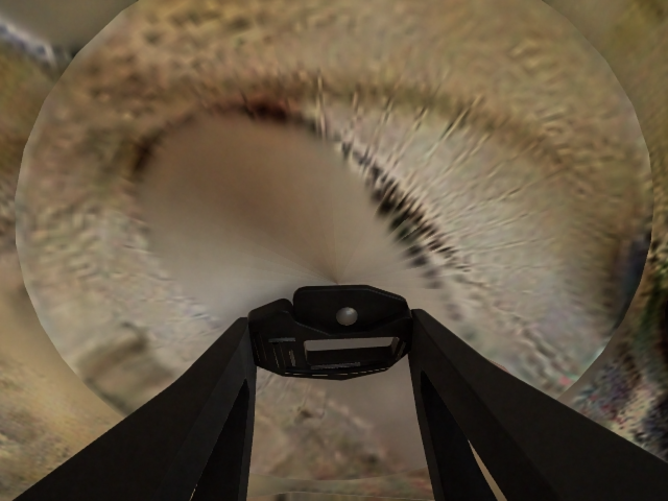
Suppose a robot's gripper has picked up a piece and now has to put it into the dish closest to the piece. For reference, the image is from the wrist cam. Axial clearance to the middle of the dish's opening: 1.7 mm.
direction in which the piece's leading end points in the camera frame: [-0.05, -0.54, 0.84]
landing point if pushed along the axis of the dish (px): [331, 323]
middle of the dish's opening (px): [335, 302]
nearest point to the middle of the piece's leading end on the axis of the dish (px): [335, 306]
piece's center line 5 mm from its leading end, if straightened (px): [332, 342]
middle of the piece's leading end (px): [331, 327]
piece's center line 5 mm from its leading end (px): [332, 342]
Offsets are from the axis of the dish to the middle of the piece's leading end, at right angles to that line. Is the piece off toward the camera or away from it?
away
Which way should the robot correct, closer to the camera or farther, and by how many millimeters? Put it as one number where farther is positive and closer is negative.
-7 mm
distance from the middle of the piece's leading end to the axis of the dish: 7 mm
